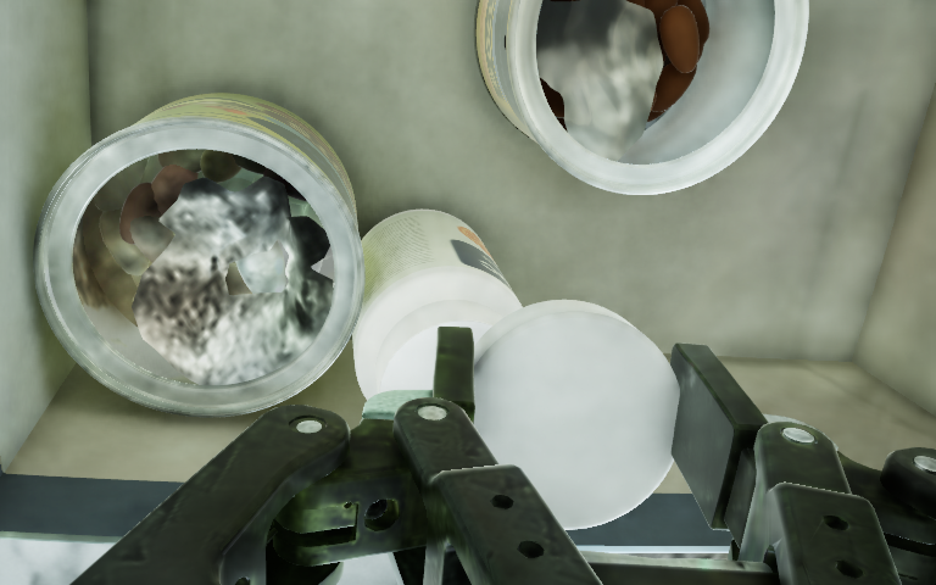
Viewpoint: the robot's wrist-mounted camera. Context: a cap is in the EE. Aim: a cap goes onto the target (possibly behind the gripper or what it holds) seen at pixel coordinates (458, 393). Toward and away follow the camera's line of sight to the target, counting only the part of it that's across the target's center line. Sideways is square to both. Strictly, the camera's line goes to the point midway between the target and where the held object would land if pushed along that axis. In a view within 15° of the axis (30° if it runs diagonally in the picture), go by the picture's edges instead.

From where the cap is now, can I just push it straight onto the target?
No. Tilt the cap's rear end 2 degrees to the right and 14 degrees further from the camera, pivoting on its leading end. Shift the cap 0.0214 m to the left and 0.0026 m further from the camera. Then push it straight on.

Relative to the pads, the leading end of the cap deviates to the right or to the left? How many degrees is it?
0 degrees

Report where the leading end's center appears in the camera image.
(560, 402)

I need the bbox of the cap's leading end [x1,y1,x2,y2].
[456, 299, 662, 500]

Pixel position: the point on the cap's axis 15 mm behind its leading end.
(571, 423)

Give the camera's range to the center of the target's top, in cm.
20.3 cm

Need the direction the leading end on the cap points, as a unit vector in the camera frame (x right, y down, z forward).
[-0.04, -0.15, 0.99]

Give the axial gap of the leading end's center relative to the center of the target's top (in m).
0.0275 m

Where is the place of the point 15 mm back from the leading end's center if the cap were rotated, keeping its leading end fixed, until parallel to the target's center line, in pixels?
(580, 436)
